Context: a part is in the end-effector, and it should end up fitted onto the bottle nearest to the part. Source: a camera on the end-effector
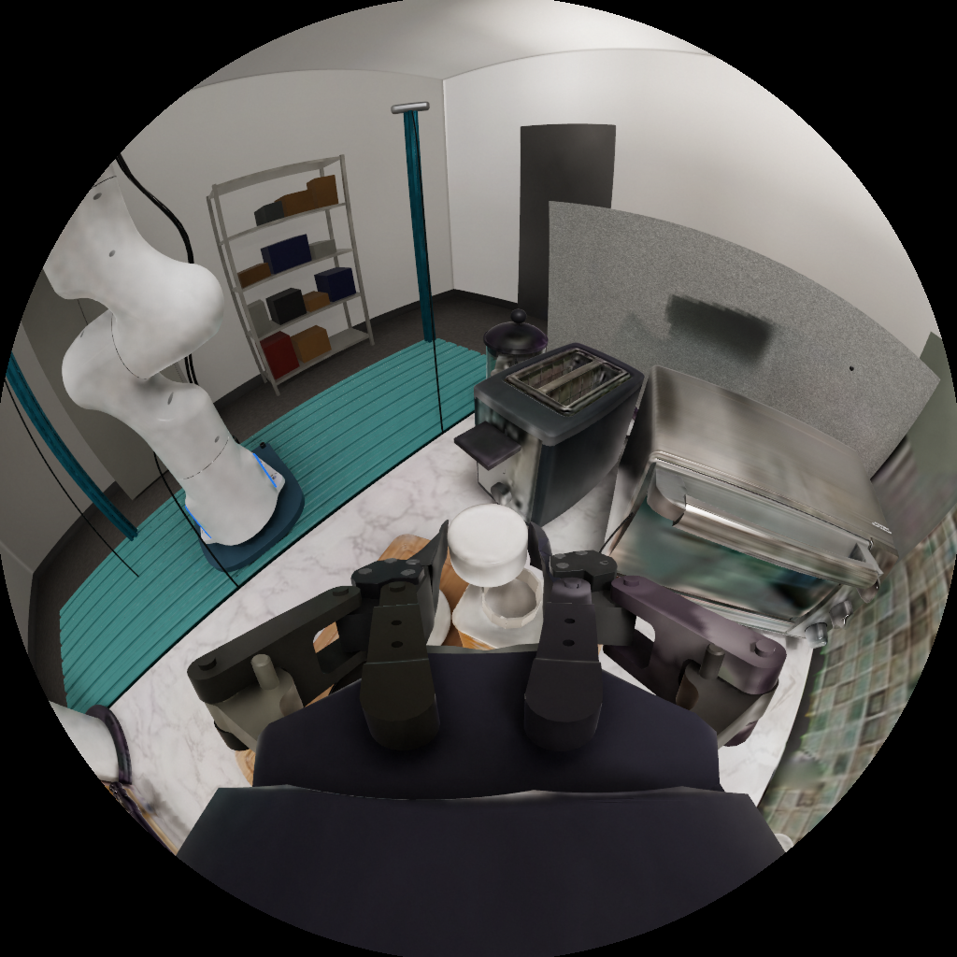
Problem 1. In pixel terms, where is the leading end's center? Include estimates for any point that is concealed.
(488, 555)
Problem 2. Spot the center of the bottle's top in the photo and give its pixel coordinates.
(512, 591)
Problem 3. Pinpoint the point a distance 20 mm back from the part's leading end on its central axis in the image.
(488, 532)
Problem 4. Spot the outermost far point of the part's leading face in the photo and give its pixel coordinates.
(491, 526)
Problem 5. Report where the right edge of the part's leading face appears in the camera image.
(527, 557)
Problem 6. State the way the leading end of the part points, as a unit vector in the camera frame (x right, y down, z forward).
[0.04, 0.76, 0.65]
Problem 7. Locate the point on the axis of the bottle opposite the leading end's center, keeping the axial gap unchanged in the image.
(514, 575)
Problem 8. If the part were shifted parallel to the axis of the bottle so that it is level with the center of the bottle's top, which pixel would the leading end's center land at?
(488, 573)
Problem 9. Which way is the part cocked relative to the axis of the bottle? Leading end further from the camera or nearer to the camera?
Nearer
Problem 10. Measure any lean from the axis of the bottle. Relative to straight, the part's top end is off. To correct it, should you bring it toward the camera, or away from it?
toward
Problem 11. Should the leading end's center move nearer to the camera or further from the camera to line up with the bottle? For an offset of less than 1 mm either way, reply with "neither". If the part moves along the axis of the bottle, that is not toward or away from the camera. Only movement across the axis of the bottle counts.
Nearer
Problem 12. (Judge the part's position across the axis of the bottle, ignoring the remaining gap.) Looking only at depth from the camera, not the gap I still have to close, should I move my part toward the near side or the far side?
Toward the near side.
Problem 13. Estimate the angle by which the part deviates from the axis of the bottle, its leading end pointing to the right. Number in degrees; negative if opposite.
1.6
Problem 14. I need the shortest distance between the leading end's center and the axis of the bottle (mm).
18.6 mm
